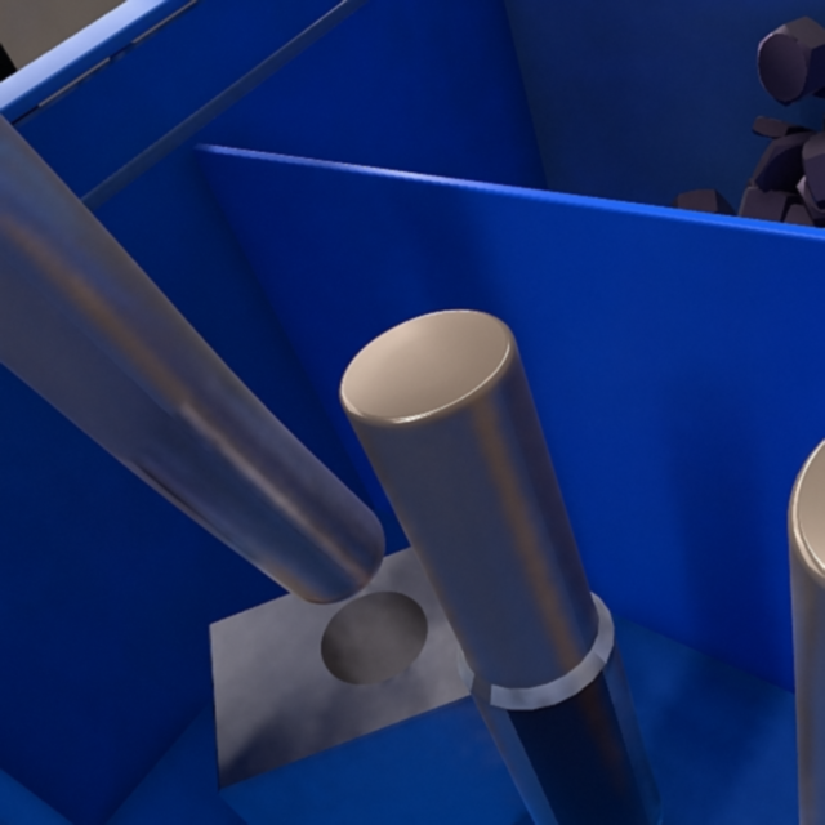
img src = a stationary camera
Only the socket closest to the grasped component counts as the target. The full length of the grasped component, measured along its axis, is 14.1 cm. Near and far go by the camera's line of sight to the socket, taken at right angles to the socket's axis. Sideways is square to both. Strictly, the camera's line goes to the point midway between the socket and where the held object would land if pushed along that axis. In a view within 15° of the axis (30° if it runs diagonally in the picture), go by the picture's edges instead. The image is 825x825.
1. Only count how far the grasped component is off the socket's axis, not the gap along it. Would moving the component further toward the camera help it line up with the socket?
No
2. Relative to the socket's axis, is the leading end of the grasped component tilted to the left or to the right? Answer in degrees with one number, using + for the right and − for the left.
11
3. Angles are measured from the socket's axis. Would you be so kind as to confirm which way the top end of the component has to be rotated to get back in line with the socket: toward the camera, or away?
Away
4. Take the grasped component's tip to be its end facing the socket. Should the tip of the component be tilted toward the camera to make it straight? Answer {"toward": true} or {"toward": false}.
{"toward": true}
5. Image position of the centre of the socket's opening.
(373, 636)
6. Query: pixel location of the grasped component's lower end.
(338, 558)
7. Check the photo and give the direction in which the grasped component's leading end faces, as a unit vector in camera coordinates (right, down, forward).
[0.42, 0.56, 0.72]
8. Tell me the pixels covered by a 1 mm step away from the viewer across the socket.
4.4
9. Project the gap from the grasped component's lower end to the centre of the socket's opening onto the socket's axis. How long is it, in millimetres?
24 mm
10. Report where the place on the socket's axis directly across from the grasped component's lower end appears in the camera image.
(325, 557)
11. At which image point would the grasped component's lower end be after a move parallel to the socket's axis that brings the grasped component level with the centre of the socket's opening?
(385, 637)
